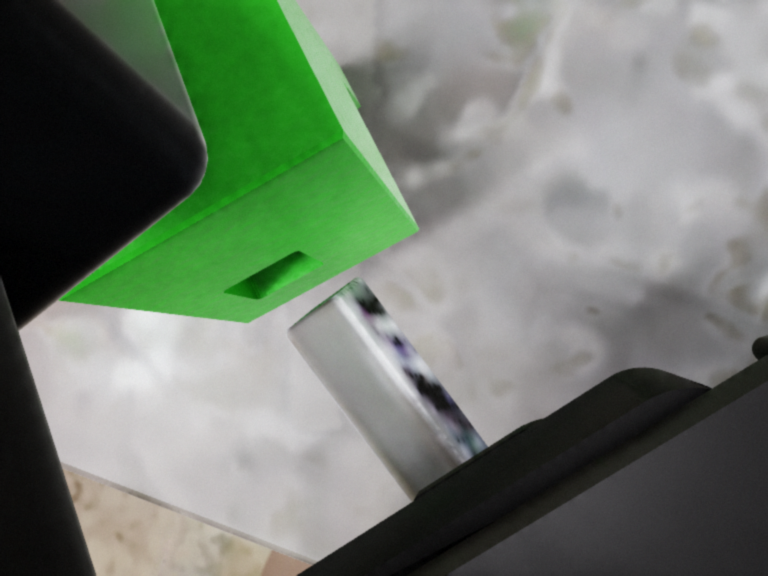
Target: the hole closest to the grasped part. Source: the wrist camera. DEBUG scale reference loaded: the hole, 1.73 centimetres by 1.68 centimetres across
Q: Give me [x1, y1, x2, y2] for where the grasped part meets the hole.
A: [120, 110, 580, 570]
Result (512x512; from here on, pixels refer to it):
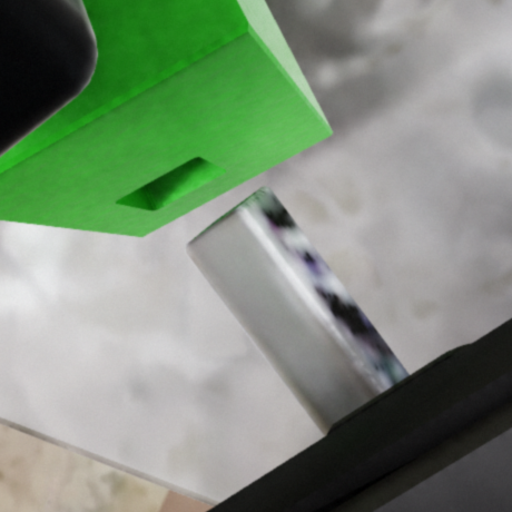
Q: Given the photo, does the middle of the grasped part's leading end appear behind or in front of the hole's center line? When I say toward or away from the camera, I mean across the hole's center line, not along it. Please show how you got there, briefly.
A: Leading end at [225, 214], hole at [174, 185]
Gap along the axis ≈ 8.3 mm
Pushed straight in, it lands at [206, 174]
Its miss has a component of 2.6 px away from the viewer
Scale that way ≈ 1.52 px/mm
Offset = 2.6 / 1.52 = 1.7 mm
Answer: Behind
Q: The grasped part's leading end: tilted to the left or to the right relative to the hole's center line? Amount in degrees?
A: Left, 12°
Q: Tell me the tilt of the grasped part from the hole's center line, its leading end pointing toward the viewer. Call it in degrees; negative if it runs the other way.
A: 14
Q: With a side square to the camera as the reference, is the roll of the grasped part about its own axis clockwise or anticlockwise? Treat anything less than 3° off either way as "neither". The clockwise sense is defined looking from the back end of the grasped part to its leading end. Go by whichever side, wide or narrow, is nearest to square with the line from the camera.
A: Anticlockwise
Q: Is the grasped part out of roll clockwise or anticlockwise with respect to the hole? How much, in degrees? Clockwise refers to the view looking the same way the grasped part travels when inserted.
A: Anticlockwise, 15°
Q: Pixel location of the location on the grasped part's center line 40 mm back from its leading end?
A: [355, 386]
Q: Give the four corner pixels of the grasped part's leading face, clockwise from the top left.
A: [179, 249], [212, 222], [268, 181], [241, 205]
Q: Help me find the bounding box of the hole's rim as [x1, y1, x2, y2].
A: [112, 155, 228, 211]
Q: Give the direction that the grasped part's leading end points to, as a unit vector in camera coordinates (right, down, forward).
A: [-0.60, -0.80, -0.07]
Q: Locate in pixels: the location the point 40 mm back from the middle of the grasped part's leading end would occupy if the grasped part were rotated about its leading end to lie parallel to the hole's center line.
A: [323, 421]
